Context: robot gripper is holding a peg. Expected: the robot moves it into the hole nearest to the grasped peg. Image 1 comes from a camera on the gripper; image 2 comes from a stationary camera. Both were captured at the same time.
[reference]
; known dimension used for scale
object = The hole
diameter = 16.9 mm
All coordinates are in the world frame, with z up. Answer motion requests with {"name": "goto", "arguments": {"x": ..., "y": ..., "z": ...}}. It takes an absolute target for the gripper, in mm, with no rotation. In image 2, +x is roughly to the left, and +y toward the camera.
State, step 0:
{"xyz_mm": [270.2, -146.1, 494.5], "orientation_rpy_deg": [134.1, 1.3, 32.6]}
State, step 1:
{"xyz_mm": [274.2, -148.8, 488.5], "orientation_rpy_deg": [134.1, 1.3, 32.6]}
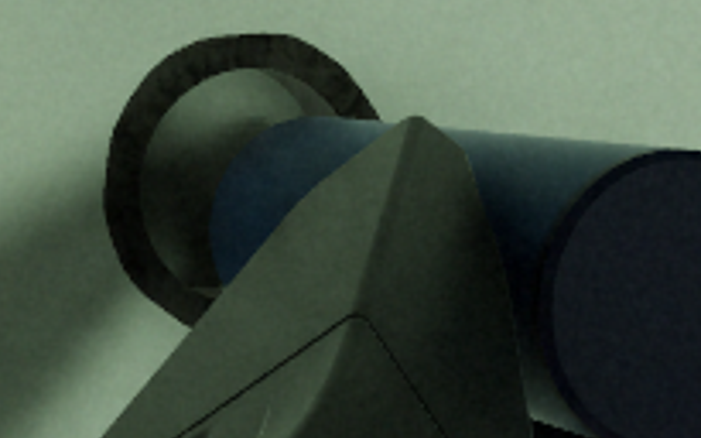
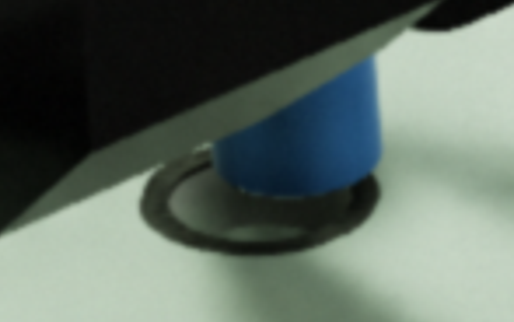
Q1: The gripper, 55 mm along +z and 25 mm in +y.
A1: {"name": "goto", "arguments": {"x": 274.2, "y": -123.8, "z": 543.5}}

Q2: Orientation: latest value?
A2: [134.1, 1.3, 32.6]
